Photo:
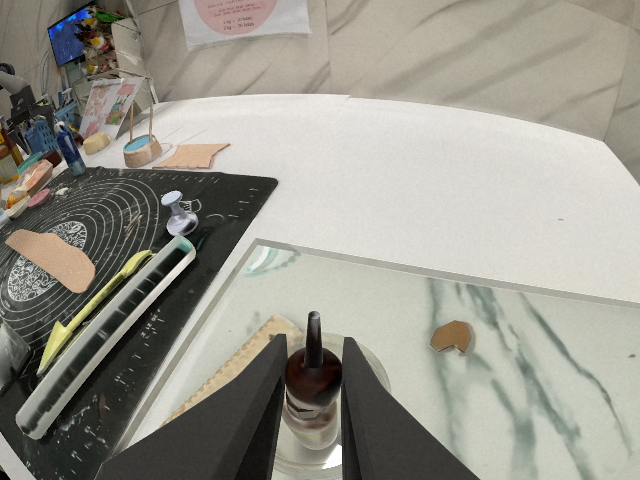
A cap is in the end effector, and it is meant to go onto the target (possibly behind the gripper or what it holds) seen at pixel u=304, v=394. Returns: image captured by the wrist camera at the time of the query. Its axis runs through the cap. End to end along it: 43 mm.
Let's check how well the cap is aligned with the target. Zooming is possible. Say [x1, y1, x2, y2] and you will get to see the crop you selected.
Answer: [200, 300, 360, 460]
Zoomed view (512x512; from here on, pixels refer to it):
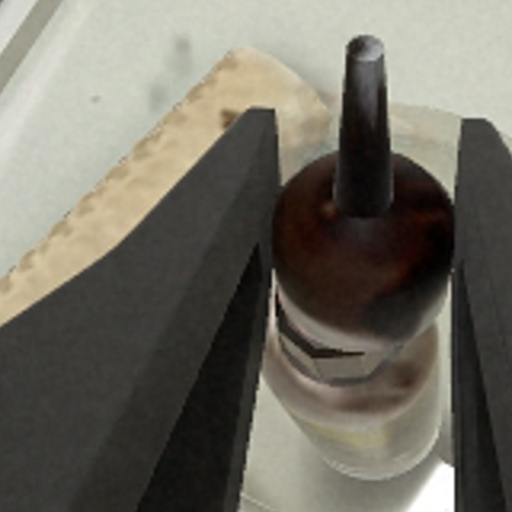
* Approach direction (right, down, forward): [0.06, 0.73, 0.69]
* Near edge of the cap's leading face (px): [387, 355]
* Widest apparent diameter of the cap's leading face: 172 px
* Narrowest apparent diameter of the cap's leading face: 142 px
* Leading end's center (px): [362, 282]
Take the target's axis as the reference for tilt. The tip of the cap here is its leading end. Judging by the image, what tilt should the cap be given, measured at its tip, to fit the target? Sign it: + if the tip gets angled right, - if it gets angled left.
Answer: 7°
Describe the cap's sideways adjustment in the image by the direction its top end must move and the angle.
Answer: Left, 7°
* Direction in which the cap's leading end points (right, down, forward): [-0.02, 0.83, 0.55]
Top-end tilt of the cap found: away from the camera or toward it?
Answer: The top end is tilted 8° away from the camera.
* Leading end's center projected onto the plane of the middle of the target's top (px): [367, 300]
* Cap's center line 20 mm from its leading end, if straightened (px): [346, 218]
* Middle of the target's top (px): [334, 302]
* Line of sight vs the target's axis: 19°
